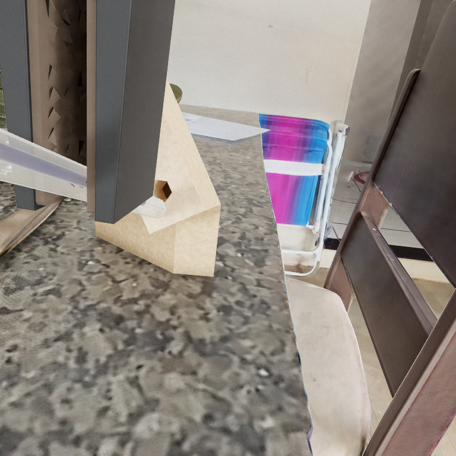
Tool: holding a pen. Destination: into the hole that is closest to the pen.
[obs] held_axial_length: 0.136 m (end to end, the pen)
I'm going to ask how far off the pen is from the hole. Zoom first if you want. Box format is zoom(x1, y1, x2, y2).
zoom(100, 160, 200, 260)
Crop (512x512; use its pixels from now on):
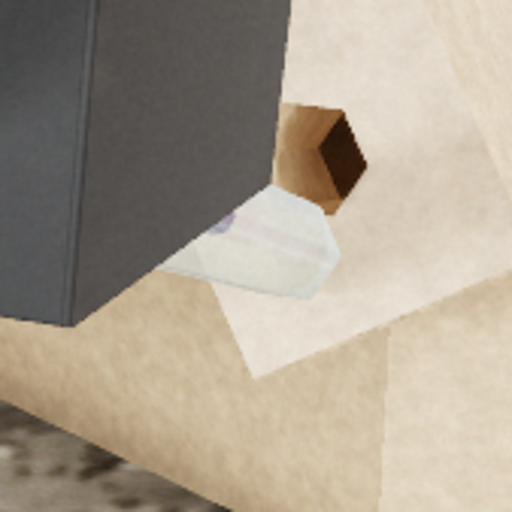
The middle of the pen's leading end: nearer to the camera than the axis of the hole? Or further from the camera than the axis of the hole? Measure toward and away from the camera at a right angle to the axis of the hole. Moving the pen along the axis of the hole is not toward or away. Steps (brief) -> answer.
Leading end at [290, 250], hole at [308, 159]
Gap along the axis ≈ 2.2 mm
Pushed straight in, it lands at [299, 248]
Its miss has a component of 24.3 px further from the camera
Scale that way ≈ 12.69 px/mm
Offset = 24.3 / 12.69 = 1.9 mm
=> further
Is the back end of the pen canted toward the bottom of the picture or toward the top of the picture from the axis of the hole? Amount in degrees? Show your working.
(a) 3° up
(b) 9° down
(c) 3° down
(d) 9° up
Leading end at [290, 250]
10 mm back along its center line: [252, 237]
If it were straight, that would be at [247, 260]
The difference has a component of 21.1 px toward the top of the picture
At about 14.24 px/mm, that's 21.1 / 14.24 = 1.5 mm
Its back end leans asin(1.5 / 10) = 9° that way, so its leading end points toward the bottom of the picture
=> d
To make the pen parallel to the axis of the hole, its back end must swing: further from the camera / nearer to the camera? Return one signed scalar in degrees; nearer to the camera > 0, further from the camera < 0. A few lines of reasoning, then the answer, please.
Leading end at [290, 250]
10 mm back along its center line: [252, 237]
If it were straight, that would be at [247, 260]
The difference has a component of 8.8 px nearer to the camera
At about 13.66 px/mm, that's 8.8 / 13.66 = 0.6 mm
Its back end leans asin(0.6 / 10) = 3° that way, so its leading end points further from the camera
=> -3
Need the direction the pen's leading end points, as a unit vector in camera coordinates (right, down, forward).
[0.08, 0.04, 1.00]
